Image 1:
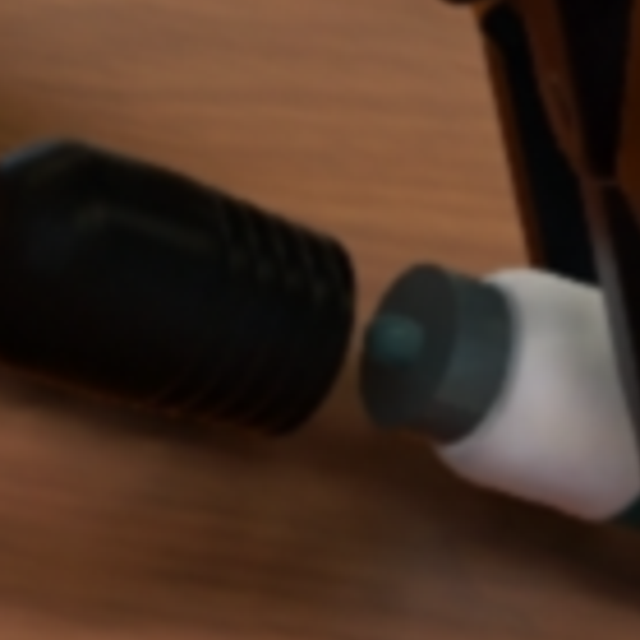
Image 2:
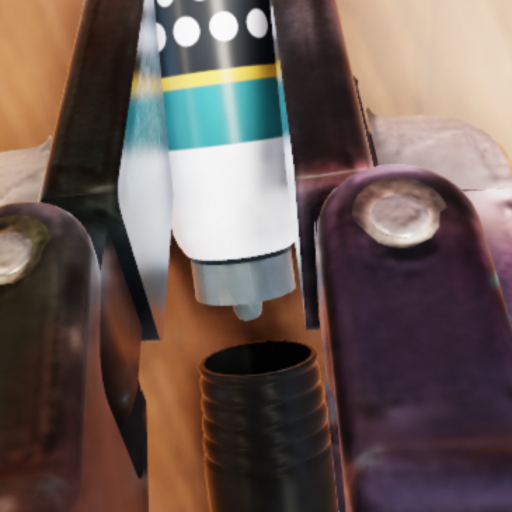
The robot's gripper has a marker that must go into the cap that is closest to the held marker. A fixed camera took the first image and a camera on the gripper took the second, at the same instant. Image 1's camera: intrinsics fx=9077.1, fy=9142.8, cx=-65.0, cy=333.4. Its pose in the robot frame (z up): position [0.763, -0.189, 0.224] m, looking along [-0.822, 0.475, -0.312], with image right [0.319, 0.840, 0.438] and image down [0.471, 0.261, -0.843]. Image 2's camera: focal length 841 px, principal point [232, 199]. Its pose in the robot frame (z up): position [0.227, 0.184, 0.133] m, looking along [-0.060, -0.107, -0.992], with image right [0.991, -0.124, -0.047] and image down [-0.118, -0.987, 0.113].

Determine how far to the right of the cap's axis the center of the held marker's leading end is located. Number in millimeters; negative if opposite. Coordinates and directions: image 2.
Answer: -0.4
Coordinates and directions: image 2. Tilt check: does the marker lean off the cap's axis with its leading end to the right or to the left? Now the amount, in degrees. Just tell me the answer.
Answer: 0 deg
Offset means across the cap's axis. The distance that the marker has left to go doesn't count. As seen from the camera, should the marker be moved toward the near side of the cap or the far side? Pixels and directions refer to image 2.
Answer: far
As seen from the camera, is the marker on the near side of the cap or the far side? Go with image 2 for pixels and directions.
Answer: near
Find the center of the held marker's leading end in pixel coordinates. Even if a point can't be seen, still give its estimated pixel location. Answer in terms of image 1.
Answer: [366, 333]
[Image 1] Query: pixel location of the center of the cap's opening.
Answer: [296, 336]
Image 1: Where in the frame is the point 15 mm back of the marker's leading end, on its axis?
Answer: [531, 384]
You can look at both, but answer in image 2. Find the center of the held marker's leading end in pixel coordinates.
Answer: [249, 320]
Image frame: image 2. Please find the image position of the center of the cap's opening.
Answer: [257, 357]
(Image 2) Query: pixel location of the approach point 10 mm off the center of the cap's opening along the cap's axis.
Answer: [248, 282]
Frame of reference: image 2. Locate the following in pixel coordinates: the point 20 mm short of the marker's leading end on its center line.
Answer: [229, 164]
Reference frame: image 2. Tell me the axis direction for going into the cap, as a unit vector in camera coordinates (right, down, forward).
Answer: [0.12, 0.99, 0.10]
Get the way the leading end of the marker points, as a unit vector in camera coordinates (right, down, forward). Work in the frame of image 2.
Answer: [0.13, 0.99, 0.11]
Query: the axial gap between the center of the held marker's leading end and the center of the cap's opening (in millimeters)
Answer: 5.4
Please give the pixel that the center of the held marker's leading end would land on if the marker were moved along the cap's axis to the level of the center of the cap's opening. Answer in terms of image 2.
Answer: [254, 361]
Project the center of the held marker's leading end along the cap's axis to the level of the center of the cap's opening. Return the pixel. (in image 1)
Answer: [306, 313]
